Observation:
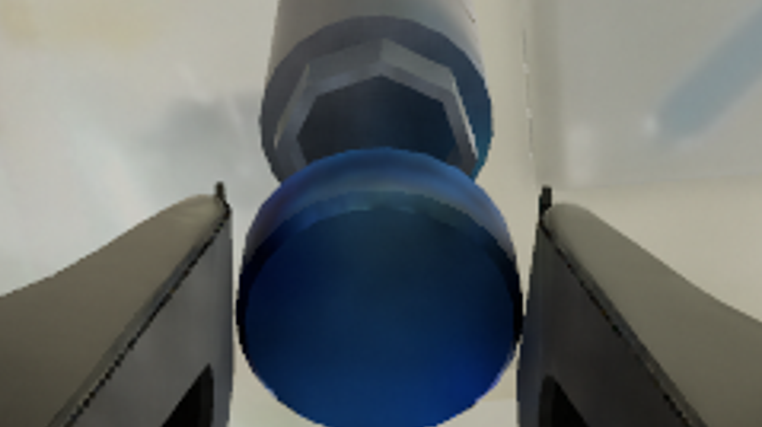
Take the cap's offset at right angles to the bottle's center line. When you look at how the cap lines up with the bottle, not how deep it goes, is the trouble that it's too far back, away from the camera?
Yes
